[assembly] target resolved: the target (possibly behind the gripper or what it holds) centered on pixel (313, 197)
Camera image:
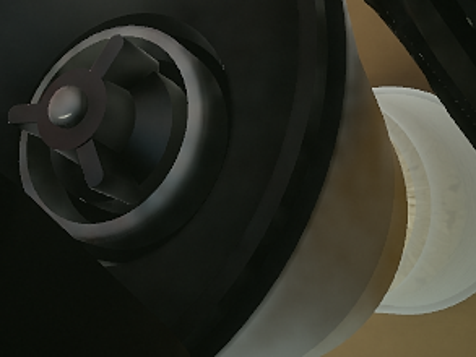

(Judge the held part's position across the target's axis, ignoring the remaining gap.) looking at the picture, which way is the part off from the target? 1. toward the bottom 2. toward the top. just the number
1
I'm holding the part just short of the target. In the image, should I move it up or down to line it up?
up
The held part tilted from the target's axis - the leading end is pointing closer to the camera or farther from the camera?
closer
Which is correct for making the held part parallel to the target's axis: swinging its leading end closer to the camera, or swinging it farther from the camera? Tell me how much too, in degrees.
farther, 3°
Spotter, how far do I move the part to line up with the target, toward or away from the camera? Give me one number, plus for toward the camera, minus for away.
+3.5 mm
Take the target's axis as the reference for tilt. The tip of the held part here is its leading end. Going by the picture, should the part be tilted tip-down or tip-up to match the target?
tip-up
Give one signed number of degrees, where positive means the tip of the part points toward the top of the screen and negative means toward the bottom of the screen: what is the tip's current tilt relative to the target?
-13
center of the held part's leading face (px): [254, 207]
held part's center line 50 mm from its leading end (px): [57, 101]
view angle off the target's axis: 16°
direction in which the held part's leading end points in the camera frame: [0.53, 0.39, 0.75]
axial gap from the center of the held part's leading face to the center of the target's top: 21.9 mm
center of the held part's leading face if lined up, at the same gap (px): [274, 197]
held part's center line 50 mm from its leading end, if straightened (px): [72, 213]
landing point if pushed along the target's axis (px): [295, 205]
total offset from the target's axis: 3.8 mm
